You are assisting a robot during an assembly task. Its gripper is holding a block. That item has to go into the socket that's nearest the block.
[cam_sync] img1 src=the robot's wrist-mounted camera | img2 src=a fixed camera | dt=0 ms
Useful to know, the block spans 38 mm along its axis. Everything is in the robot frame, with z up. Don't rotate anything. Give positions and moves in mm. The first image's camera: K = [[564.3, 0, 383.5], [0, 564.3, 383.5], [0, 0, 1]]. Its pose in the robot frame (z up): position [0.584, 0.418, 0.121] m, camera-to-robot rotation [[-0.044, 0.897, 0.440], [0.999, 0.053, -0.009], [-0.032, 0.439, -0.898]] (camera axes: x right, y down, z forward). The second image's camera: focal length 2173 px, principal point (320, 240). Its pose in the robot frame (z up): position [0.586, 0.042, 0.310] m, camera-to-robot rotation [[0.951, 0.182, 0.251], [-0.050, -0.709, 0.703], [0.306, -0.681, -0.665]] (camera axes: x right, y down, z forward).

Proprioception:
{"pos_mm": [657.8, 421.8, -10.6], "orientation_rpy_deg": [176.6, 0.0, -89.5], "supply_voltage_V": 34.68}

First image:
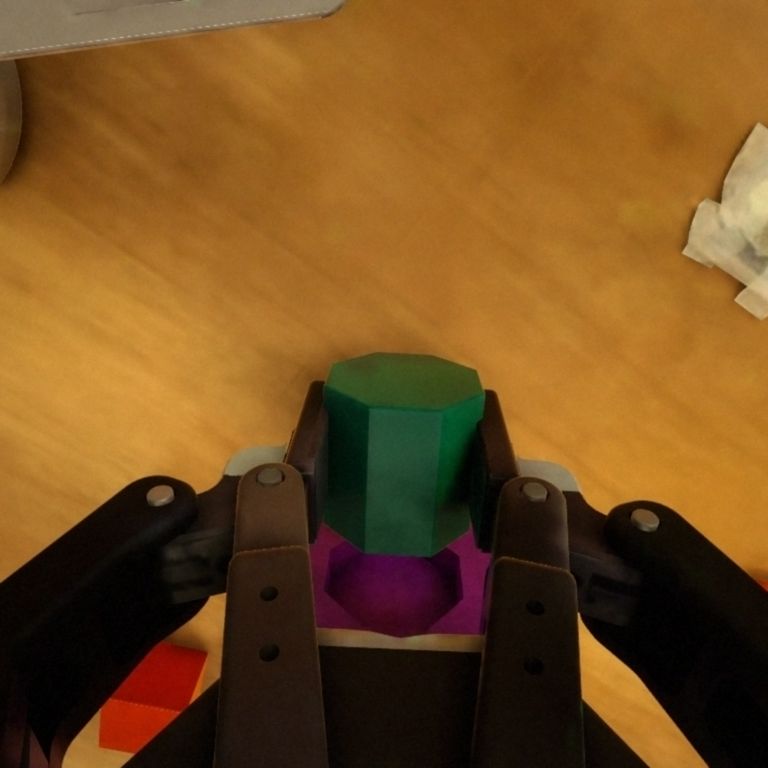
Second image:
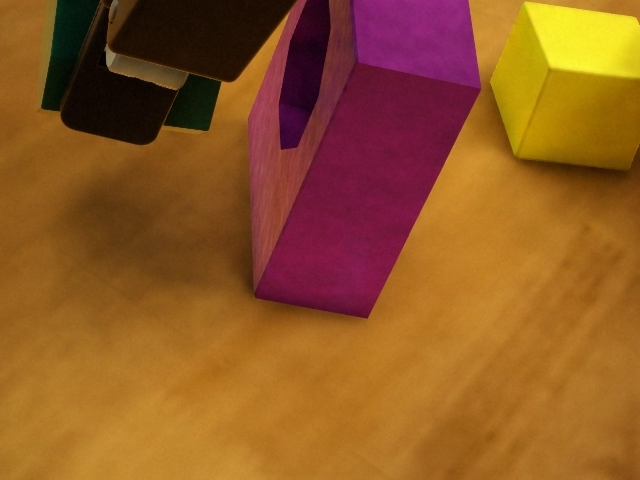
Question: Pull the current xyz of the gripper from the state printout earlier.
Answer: [657.8, 421.8, -10.6]
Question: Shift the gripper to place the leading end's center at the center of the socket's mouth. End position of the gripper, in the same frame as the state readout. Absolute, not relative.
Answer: [679.1, 422.3, -10.1]
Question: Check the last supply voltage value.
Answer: 34.68 V
